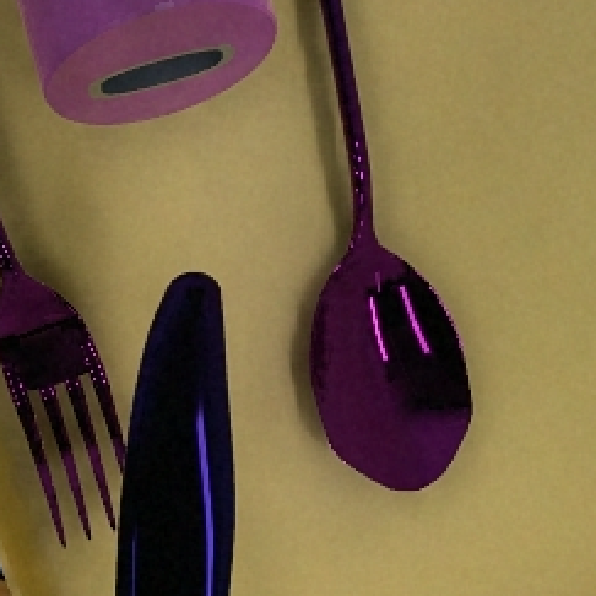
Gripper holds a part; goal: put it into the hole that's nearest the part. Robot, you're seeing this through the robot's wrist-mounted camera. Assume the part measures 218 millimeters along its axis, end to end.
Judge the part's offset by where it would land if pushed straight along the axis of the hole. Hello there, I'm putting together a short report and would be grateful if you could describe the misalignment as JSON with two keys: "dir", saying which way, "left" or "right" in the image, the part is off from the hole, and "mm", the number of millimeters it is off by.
{"dir": "left", "mm": 2.9}

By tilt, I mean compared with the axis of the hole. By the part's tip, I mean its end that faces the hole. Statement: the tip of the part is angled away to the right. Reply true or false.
true

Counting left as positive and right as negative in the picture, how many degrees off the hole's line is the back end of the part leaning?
20°

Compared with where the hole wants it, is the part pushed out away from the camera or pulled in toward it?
Pulled in
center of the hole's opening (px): (161, 72)
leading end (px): (196, 271)
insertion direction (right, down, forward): [-0.27, -0.96, -0.05]
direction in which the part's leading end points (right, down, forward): [0.08, -1.00, -0.06]

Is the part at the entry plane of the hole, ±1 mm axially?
no
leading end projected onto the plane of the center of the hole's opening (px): (140, 67)
